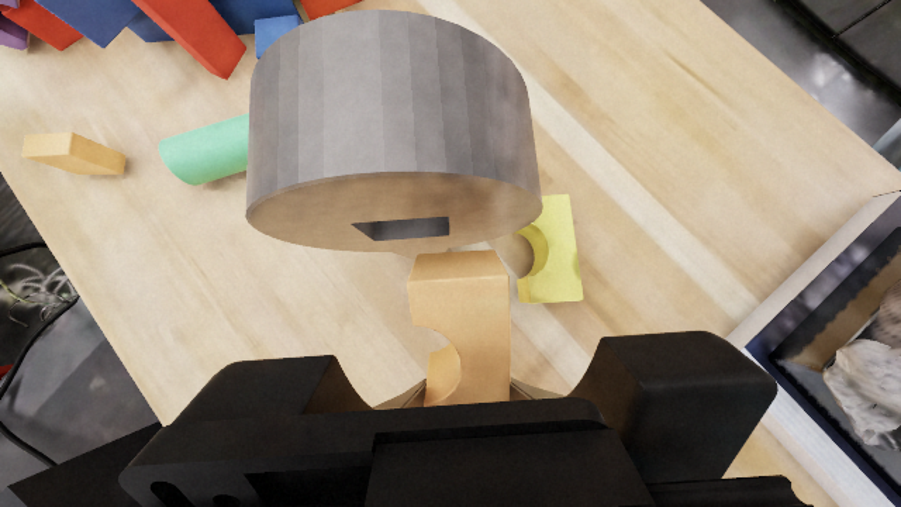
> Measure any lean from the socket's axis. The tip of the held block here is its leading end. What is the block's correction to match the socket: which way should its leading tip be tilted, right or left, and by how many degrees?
Right, 2 degrees

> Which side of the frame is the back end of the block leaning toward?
Right

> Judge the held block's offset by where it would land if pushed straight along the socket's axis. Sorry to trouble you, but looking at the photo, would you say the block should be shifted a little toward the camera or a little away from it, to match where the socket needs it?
away

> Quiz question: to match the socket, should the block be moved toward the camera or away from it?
Away from it

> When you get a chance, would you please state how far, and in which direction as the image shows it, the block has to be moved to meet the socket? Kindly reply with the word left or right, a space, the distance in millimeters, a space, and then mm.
left 21.0 mm

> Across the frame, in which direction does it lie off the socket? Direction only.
right

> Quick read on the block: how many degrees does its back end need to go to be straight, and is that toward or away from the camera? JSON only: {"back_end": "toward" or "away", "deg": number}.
{"back_end": "toward", "deg": 27}

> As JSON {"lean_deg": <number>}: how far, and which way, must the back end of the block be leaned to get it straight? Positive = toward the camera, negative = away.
{"lean_deg": 27}

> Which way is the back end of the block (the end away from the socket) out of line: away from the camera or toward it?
Away from the camera
